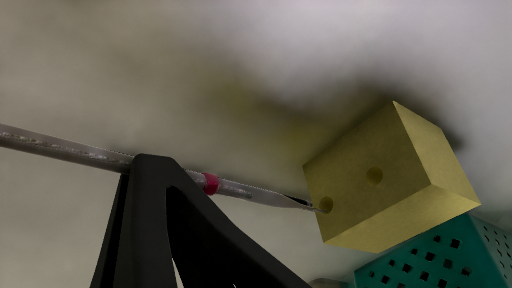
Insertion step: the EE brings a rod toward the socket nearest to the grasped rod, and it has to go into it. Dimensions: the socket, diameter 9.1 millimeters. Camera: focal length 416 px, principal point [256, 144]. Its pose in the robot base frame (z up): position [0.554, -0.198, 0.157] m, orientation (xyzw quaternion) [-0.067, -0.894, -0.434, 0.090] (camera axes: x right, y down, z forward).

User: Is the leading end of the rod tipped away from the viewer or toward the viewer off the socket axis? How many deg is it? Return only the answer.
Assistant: Away, 1°
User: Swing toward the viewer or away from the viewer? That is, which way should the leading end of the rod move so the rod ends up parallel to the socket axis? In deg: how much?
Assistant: Toward, 1°
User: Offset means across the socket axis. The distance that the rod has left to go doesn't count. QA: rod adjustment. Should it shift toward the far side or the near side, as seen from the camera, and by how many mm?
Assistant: Far side, 5.1 mm
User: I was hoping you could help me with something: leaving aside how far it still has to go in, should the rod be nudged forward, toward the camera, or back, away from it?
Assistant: back
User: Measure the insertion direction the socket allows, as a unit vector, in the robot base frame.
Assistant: [-0.74, 0.67, 0.00]
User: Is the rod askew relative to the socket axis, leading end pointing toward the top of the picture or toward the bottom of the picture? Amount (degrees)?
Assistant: Up, 1°
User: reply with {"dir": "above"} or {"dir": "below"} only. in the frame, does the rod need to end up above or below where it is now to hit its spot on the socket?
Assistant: {"dir": "above"}
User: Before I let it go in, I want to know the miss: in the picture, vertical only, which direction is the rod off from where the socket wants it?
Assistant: Down
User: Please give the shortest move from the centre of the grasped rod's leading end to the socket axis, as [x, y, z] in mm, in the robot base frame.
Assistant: [1.1, 1.2, -5.7]
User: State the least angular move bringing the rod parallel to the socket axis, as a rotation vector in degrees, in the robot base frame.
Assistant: [1, 1, 1]
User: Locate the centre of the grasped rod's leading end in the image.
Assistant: [327, 212]
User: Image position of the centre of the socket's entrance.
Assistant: [326, 205]
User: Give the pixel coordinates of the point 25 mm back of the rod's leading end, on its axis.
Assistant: [291, 203]
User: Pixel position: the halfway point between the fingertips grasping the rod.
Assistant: [146, 163]
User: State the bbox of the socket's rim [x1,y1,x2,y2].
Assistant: [319, 196, 333, 214]
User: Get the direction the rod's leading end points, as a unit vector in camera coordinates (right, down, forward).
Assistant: [0.74, 0.25, 0.62]
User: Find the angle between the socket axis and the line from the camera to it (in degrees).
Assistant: 41°
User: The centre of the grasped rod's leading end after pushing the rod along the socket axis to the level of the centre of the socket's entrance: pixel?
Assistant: [332, 213]
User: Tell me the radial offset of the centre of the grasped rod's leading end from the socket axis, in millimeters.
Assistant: 6.0 mm
